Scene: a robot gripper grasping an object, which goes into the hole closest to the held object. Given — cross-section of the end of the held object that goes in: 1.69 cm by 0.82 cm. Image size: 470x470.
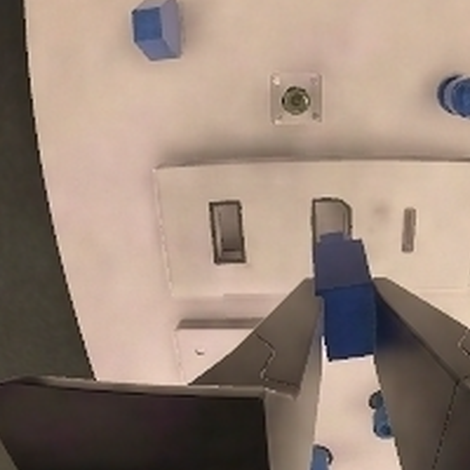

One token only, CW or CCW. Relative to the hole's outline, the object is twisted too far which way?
CCW
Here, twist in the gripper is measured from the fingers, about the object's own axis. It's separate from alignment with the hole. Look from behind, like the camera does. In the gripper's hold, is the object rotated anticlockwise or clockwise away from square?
It's rotated anticlockwise by 9 degrees.
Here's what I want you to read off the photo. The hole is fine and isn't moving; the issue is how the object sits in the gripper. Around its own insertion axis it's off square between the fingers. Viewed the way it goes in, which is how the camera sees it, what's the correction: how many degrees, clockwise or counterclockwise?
9 degrees clockwise
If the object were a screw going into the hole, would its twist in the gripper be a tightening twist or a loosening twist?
It would be a loosening twist of 9 degrees.
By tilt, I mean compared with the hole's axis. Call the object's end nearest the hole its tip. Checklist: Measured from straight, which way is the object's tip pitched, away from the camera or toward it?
The tip is pitched 9° toward the camera.
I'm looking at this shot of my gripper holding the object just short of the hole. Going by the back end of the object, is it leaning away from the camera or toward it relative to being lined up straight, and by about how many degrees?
Away from the camera, 9°
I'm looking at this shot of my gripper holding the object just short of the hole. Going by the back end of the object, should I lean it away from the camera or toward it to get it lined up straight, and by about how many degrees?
Toward the camera, 9°
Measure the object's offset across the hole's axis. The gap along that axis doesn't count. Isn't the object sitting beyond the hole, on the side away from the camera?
No
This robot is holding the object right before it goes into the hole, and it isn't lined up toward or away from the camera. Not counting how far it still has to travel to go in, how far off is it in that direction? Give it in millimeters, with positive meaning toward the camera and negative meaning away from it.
+6.1 mm
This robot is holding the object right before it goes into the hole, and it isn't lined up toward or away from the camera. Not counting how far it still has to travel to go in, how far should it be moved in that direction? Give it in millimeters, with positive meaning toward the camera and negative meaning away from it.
-6.1 mm
